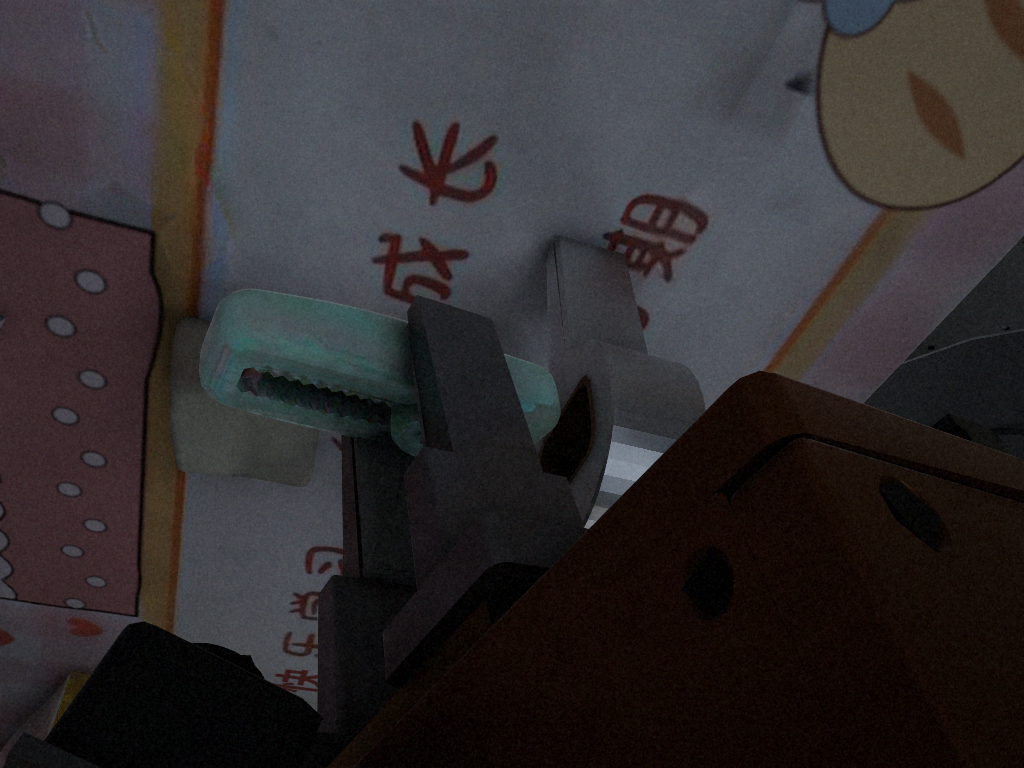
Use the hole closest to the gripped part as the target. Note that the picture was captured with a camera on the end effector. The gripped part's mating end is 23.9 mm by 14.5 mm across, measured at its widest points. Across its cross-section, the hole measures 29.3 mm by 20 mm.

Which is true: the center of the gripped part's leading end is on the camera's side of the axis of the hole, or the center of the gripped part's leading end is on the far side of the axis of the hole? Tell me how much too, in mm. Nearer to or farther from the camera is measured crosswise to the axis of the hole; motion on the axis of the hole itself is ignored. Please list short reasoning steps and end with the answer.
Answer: Leading end at [541, 419], hole at [563, 448]
Gap along the axis ≈ 8.9 mm
Pushed straight in, it lands at [579, 428]
Its miss has a component of 11.4 px towards the camera
Scale that way ≈ 1.49 px/mm
Offset = 11.4 / 1.49 = 7.7 mm
So: Camera's side, 7.7 mm
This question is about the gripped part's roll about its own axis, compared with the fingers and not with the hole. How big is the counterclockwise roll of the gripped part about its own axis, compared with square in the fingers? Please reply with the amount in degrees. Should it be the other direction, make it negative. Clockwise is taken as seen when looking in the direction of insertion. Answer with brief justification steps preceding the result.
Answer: Across its leading end, its midline runs from [539, 397] to [544, 442]
Square in the fingers, that would run from [536, 400] to [547, 439]
So it's rolled about 11° clockwise
So: -11
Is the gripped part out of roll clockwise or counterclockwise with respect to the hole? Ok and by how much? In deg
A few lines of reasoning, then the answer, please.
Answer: Across its leading end, its midline runs from [539, 397] to [544, 442]
Matched to the hole, that would run from [537, 399] to [546, 440]
So it's rolled about 7° clockwise
So: Clockwise, 7°
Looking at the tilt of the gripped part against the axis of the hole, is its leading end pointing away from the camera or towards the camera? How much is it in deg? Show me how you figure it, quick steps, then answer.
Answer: If it were straight, the gripped part would be seen about 73° from end-on
It's seen about 60° from end-on
Its rear end leans 73 - 60 = 13° towards the camera, so its leading end points away from the camera
So: Away, 13°
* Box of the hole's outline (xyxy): [540, 385, 591, 510]
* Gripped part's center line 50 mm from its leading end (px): [316, 365]
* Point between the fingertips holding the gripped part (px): [413, 376]
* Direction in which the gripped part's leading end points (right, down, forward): [0.86, 0.22, 0.46]
